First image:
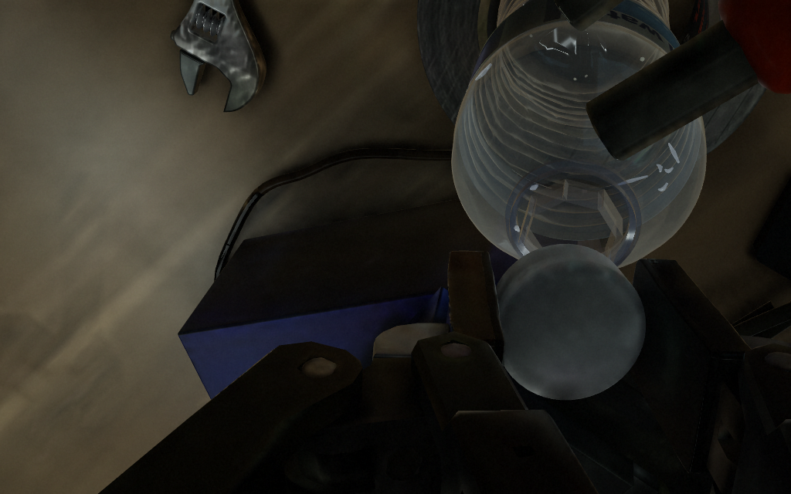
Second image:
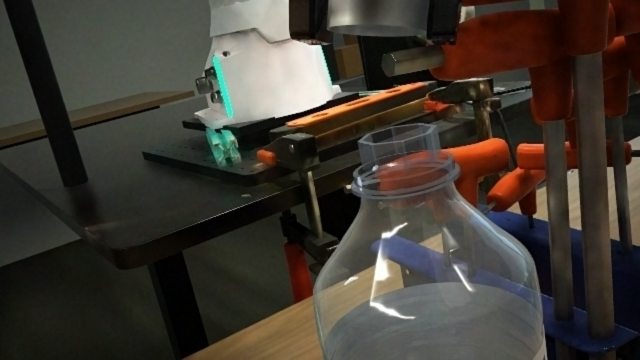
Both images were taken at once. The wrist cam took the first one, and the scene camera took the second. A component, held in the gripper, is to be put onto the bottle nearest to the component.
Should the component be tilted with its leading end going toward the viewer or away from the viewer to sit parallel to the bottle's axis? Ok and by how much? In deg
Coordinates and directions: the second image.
away, 9 deg
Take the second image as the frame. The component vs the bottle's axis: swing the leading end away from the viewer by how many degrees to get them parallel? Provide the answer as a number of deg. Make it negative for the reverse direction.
9
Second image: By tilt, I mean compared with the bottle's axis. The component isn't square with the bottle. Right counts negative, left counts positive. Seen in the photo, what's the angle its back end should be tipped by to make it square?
13°
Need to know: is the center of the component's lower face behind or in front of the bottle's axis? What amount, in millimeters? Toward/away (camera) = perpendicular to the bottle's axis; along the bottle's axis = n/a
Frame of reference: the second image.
behind, 0.6 mm
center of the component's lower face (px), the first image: [559, 311]
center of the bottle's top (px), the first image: [569, 240]
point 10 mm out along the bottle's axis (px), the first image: [566, 265]
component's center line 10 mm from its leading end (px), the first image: [570, 335]
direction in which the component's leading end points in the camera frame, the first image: [-0.01, -0.35, 0.94]
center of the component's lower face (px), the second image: [376, 31]
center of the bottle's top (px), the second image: [396, 133]
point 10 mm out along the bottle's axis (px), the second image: [390, 97]
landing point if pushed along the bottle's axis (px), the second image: [395, 133]
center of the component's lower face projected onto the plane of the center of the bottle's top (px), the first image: [567, 238]
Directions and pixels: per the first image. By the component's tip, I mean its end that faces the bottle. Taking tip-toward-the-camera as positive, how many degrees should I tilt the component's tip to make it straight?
10 degrees
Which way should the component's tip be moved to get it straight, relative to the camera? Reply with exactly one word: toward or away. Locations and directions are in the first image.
toward
